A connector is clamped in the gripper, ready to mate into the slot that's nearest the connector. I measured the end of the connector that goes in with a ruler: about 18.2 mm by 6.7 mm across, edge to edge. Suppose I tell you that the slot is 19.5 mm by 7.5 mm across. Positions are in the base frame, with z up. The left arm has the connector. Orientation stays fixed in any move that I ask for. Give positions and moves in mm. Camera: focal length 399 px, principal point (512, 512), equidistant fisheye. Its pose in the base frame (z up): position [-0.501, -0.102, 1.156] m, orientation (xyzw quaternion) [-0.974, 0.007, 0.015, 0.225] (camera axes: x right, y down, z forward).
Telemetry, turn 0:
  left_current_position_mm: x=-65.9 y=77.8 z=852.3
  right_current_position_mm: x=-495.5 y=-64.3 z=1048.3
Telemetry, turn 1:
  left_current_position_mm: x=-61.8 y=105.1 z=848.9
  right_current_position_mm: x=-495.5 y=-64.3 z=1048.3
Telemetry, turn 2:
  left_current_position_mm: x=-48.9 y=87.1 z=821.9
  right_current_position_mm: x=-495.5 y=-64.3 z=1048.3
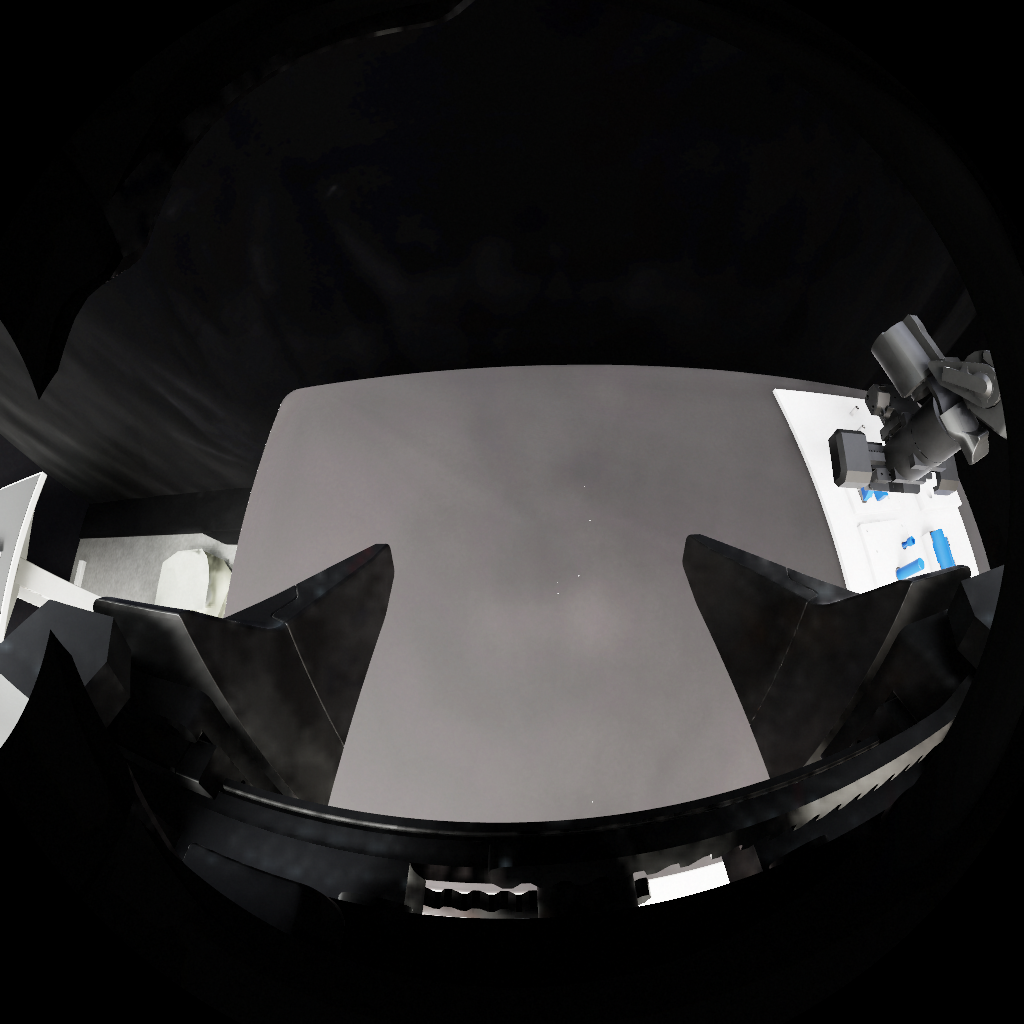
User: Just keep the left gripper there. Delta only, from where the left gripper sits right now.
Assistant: x=0.0 y=0.0 z=0.0
